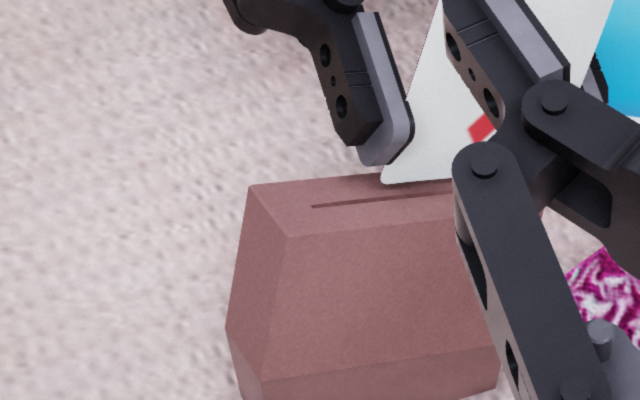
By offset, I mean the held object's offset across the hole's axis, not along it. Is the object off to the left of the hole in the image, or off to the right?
It's off to the right.
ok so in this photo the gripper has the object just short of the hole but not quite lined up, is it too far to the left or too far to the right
too far to the right
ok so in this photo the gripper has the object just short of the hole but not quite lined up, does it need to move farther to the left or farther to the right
farther to the left
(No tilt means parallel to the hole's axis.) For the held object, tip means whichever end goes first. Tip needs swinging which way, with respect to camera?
Toward the camera.
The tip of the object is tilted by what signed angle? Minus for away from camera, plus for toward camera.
-6°
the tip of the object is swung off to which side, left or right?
left
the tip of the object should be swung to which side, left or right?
right
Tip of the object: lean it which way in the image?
Right
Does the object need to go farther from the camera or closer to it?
Closer to the camera, by 13.6 mm.
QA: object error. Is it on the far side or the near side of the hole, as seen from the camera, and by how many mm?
Far side, 13.6 mm
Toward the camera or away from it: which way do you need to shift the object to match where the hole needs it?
Toward
